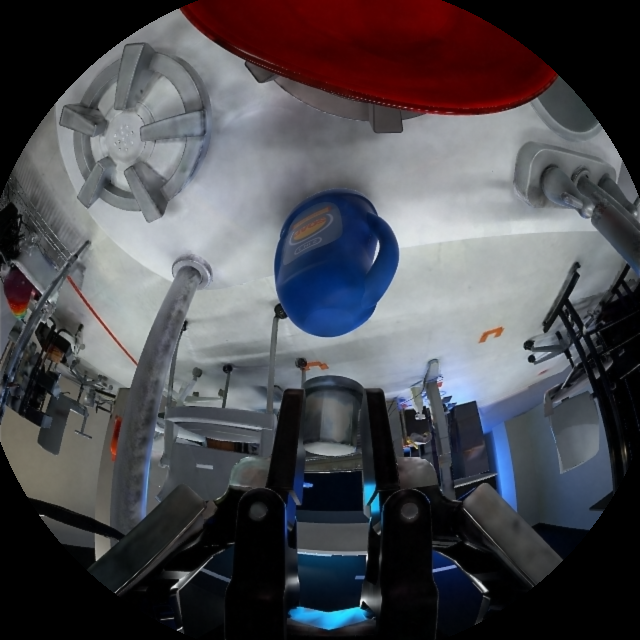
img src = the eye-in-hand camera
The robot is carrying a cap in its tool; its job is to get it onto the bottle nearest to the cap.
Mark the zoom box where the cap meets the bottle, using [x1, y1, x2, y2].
[210, 260, 410, 460]
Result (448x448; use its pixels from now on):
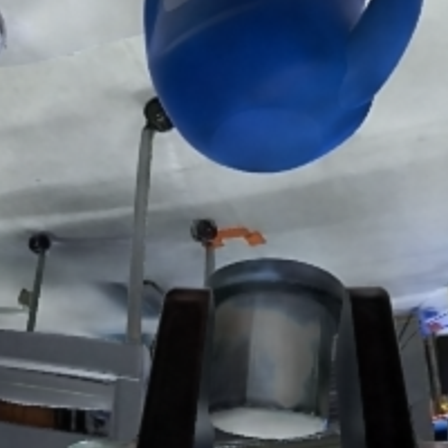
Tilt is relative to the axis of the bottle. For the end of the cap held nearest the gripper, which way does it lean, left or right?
left
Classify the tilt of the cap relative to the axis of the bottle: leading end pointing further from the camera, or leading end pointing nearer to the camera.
Further
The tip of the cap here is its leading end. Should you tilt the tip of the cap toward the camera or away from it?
toward
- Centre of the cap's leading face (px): [274, 297]
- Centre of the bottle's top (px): [268, 143]
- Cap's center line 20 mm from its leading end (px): [267, 402]
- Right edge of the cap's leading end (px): [348, 298]
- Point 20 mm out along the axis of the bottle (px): [271, 228]
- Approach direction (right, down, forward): [-0.01, -0.79, 0.61]
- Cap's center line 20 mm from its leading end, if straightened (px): [278, 407]
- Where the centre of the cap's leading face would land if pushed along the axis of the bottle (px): [269, 147]
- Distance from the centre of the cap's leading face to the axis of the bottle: 1.6 mm
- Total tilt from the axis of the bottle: 11.1 degrees
